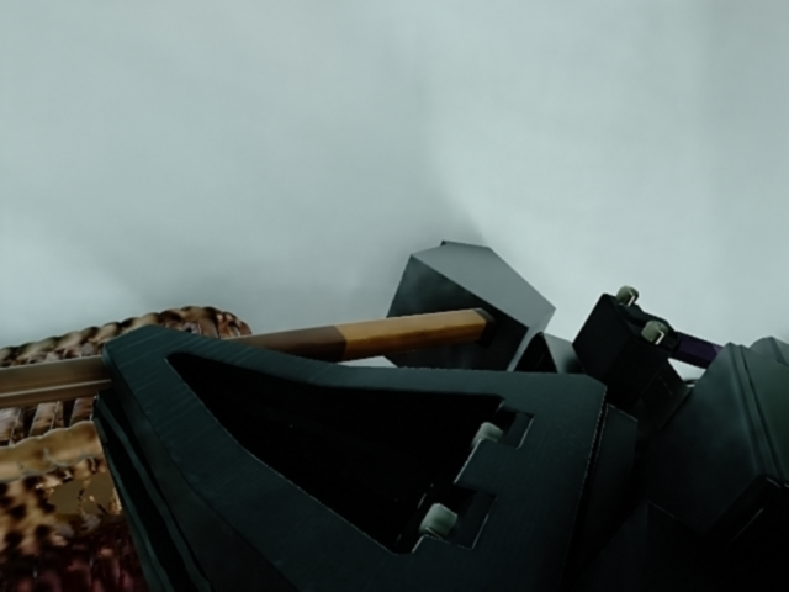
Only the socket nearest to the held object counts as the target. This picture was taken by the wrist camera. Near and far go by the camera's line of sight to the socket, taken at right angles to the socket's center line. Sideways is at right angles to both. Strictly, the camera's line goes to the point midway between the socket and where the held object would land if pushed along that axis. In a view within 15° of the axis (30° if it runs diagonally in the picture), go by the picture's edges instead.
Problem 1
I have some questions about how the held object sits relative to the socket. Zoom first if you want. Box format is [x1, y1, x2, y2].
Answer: [420, 270, 550, 400]
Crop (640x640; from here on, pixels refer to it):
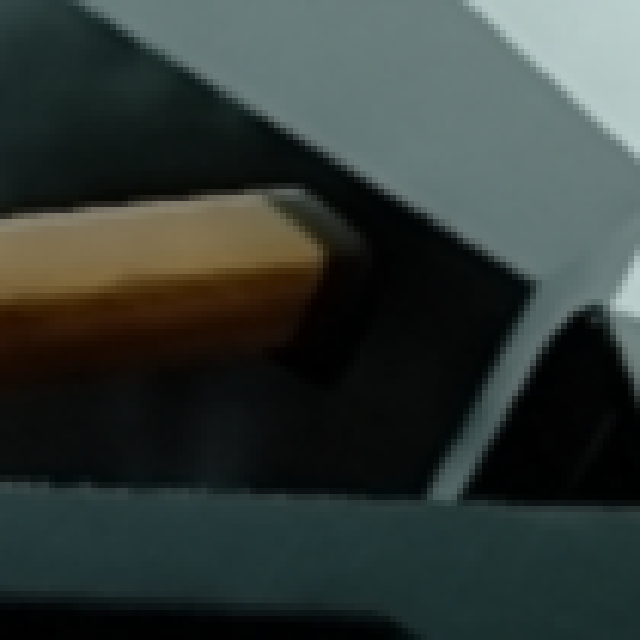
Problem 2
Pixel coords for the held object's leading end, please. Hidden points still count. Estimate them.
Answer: (320, 263)
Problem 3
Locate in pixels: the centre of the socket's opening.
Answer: (304, 311)
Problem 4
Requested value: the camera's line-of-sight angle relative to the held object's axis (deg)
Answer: 38.8°
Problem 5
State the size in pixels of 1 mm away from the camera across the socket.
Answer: 14.0
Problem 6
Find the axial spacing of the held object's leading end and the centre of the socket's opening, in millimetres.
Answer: 1 mm
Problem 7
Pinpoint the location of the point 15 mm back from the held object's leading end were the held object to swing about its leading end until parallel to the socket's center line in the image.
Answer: (208, 327)
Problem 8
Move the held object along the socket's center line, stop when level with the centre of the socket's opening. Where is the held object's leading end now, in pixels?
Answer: (330, 258)
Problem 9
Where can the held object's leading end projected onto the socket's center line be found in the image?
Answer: (294, 317)
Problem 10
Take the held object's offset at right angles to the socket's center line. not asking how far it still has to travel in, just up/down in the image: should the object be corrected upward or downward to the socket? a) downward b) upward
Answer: a
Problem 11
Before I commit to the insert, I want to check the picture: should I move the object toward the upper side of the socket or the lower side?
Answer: Move it toward the lower side in the picture.
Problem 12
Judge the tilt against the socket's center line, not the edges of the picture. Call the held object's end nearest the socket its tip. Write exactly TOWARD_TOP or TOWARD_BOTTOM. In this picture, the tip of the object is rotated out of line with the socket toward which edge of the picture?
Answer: TOWARD_BOTTOM
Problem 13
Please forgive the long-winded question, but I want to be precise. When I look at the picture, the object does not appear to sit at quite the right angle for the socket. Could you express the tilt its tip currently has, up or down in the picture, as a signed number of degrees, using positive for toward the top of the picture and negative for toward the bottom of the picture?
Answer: -13.8°
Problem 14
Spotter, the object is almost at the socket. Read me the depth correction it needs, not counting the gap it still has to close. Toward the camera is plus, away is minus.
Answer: -3 mm
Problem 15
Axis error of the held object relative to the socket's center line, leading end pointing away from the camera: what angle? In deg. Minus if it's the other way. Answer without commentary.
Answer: -7.6
